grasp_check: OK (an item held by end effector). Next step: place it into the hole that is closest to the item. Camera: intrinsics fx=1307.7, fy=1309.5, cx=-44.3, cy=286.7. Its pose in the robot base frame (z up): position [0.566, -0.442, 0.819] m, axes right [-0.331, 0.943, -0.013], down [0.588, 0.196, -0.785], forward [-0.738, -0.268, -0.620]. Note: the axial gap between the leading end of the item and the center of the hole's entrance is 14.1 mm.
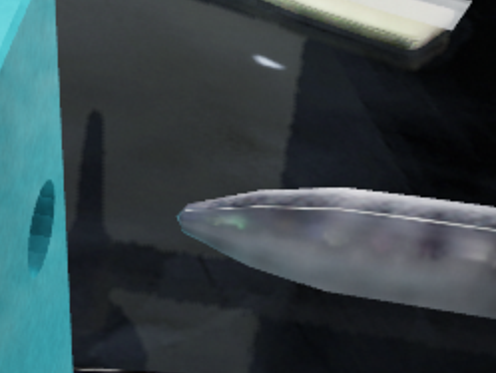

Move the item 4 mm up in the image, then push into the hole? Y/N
No. That move goes the wrong way. Shift the item 4 mm down in the image. Then slide it straight in.
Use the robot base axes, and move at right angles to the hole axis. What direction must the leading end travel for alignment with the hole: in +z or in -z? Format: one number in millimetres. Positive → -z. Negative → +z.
3
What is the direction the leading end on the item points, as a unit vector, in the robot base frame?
[0.01, -1.00, -0.02]
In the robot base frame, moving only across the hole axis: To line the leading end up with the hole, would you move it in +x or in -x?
+x
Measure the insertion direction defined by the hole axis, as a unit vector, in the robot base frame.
[0.00, -1.00, 0.00]
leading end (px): (176, 216)
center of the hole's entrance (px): (41, 229)
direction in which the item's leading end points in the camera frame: [-0.95, -0.17, 0.27]
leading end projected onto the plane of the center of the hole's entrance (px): (48, 193)
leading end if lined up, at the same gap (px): (169, 253)
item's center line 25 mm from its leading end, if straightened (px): (422, 262)
